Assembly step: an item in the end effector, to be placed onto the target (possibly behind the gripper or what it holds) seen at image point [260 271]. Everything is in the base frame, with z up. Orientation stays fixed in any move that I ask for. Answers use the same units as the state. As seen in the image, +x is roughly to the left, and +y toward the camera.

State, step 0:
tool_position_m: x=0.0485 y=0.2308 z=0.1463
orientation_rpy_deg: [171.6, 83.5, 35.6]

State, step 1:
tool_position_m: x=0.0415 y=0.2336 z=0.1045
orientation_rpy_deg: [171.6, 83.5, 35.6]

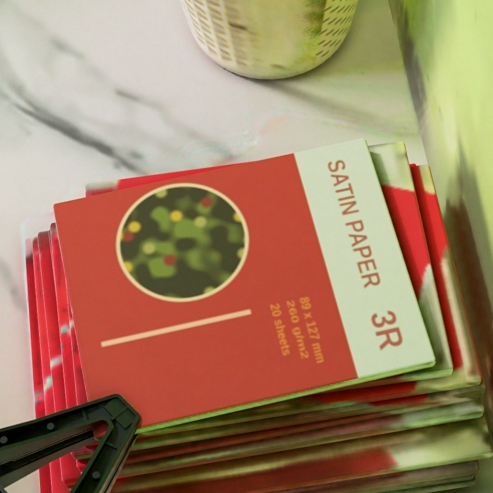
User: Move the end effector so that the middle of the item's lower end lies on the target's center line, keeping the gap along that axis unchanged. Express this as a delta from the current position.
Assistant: x=-0.0095 y=-0.0083 z=0.0000

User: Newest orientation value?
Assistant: [171.6, 83.5, 35.6]

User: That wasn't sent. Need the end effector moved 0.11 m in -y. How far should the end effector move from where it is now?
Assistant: x=0.0000 y=-0.1100 z=0.0000

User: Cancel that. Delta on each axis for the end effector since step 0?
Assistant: x=-0.0070 y=0.0028 z=-0.0418
